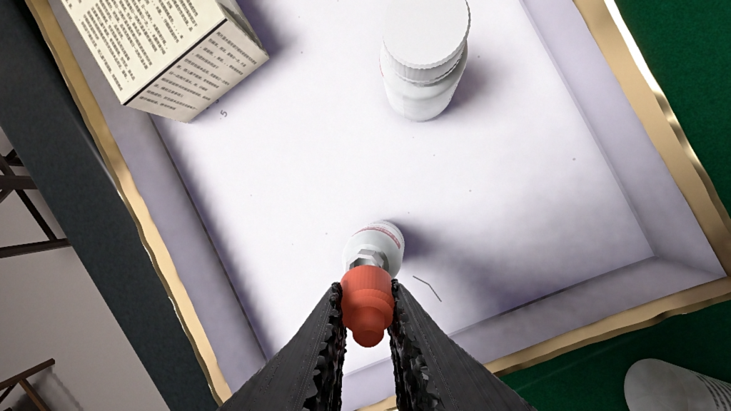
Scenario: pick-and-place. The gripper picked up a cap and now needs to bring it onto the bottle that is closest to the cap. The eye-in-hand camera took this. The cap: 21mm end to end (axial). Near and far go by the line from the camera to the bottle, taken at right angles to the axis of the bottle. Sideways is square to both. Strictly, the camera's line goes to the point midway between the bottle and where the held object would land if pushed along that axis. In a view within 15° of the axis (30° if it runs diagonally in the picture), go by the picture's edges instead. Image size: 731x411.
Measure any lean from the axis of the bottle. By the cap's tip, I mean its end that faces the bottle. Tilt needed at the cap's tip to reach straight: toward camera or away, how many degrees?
Away, 14°
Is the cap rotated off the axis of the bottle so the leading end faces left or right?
left
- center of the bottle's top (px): (363, 272)
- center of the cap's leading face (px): (366, 287)
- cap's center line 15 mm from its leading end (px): (367, 321)
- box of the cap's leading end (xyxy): [338, 264, 394, 308]
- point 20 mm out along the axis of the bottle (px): (351, 292)
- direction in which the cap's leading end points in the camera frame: [-0.02, -0.40, 0.92]
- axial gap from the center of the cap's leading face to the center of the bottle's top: 0.0088 m
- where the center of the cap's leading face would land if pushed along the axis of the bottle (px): (370, 279)
